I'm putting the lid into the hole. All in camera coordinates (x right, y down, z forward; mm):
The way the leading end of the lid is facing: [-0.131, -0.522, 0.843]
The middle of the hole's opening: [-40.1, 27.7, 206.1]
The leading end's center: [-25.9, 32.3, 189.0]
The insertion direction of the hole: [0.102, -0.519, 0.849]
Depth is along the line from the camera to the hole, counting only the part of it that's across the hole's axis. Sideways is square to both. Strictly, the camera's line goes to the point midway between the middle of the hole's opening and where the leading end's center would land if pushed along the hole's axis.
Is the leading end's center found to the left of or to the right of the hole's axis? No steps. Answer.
Right
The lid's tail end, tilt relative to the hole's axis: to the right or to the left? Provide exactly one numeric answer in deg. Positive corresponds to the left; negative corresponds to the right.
-13
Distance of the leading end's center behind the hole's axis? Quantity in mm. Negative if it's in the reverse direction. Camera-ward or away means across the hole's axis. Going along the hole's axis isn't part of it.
-10.2
